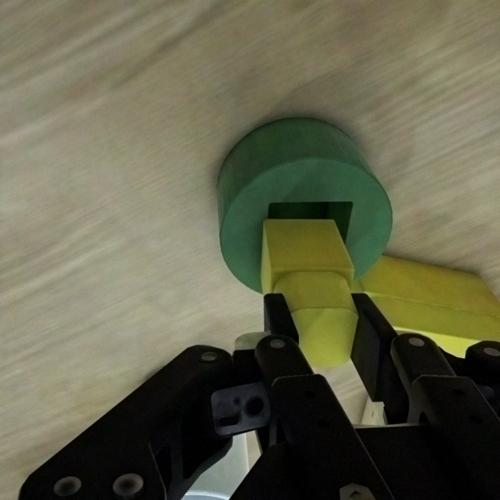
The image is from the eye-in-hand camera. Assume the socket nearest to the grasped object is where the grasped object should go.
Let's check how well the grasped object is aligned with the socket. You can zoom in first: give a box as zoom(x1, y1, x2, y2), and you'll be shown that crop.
zoom(190, 120, 450, 380)
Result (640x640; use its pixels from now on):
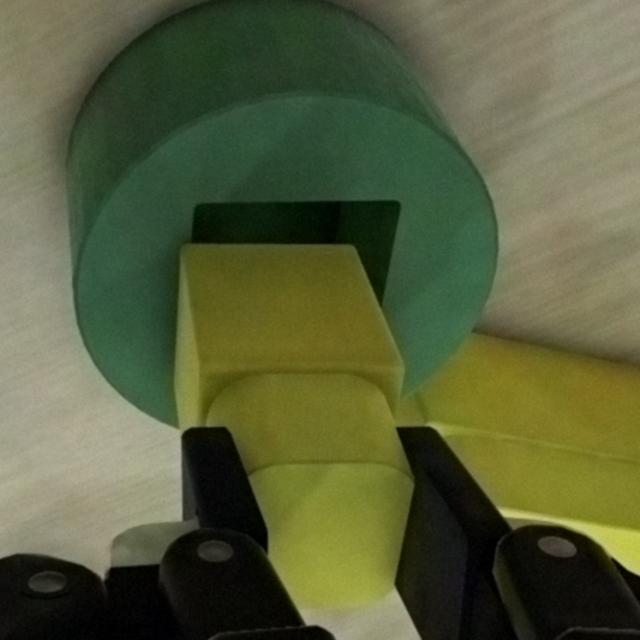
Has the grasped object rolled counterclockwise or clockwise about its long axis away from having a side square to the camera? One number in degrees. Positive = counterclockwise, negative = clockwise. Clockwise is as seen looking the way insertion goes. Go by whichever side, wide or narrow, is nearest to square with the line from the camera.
-17
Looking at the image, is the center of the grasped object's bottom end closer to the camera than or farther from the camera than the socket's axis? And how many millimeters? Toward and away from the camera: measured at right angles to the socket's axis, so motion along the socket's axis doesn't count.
farther, 2.8 mm
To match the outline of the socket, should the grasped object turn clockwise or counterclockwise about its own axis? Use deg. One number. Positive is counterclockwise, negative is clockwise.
0
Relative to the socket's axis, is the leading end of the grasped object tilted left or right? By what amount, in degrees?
right, 1°
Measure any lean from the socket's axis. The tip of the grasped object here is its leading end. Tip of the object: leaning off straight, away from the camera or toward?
Away
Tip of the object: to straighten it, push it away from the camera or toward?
Toward
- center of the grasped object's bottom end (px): x=261, y=318
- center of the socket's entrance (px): x=287, y=288
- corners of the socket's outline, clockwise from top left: x=194, y=203, x=402, y=199, x=370, y=363, x=182, y=368
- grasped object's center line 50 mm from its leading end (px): x=307, y=499
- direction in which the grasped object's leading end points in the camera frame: [-0.05, -0.53, 0.84]
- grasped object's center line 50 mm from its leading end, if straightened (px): x=317, y=520
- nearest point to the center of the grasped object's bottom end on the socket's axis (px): x=290, y=297
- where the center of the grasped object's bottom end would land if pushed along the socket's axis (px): x=259, y=309
